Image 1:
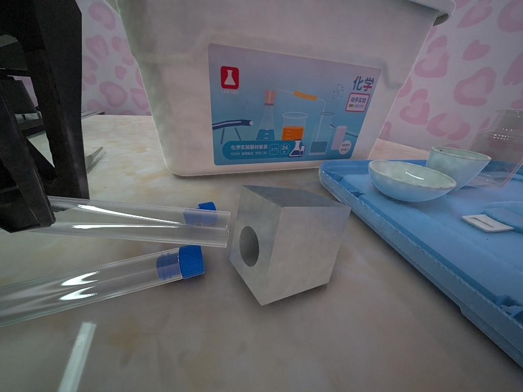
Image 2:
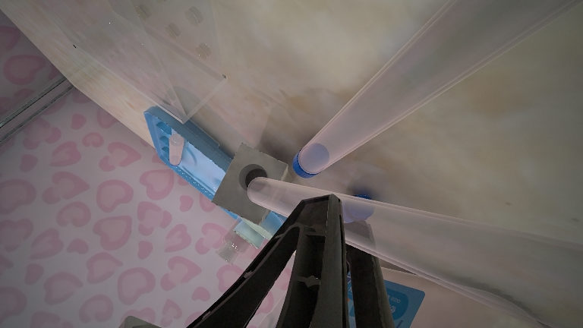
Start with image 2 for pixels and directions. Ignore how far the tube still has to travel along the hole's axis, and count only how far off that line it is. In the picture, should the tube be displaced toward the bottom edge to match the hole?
No
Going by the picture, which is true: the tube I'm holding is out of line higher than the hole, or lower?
lower
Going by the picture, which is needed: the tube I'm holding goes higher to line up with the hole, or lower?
higher
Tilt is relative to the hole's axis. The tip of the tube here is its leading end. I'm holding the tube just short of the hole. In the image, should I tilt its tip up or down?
Down
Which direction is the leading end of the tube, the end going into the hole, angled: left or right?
left
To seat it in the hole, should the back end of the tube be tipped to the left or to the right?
left
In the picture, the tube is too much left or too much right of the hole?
Too much right
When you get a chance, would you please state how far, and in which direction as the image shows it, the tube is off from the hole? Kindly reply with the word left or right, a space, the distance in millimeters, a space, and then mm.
right 5 mm
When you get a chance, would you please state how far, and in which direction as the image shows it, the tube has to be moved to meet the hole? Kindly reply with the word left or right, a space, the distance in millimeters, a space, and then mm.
left 5 mm
